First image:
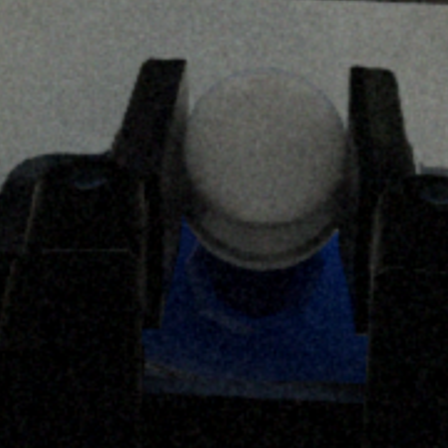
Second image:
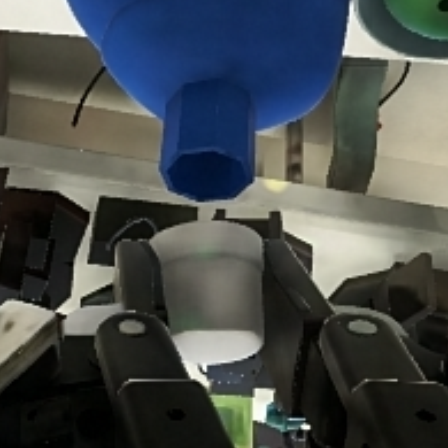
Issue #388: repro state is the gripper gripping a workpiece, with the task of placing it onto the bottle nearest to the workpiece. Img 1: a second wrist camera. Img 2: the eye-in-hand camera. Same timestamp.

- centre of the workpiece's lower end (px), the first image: (263, 181)
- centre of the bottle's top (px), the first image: (259, 260)
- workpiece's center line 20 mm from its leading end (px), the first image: (264, 149)
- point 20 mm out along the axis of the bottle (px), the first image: (279, 247)
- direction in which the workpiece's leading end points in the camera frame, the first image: [0.03, 0.40, 0.91]
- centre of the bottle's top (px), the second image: (206, 175)
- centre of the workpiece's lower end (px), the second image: (202, 248)
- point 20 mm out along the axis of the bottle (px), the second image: (201, 255)
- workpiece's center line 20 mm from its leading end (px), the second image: (209, 334)
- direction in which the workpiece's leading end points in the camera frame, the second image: [0.02, -0.89, 0.46]
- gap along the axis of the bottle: 12.1 mm
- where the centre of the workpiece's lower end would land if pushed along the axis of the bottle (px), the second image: (205, 202)
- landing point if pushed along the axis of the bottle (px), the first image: (252, 193)
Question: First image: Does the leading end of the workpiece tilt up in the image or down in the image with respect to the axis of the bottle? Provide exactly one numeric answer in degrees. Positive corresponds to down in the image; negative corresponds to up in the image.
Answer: 3
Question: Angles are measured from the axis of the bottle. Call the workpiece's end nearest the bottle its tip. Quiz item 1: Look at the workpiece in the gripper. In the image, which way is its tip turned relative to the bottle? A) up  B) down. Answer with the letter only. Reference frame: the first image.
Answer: B
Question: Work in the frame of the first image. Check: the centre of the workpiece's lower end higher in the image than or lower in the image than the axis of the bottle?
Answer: higher
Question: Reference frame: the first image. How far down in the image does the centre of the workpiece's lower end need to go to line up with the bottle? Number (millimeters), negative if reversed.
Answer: 10.2
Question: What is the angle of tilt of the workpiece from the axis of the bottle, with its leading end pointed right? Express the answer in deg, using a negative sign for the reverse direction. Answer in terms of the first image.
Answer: 7
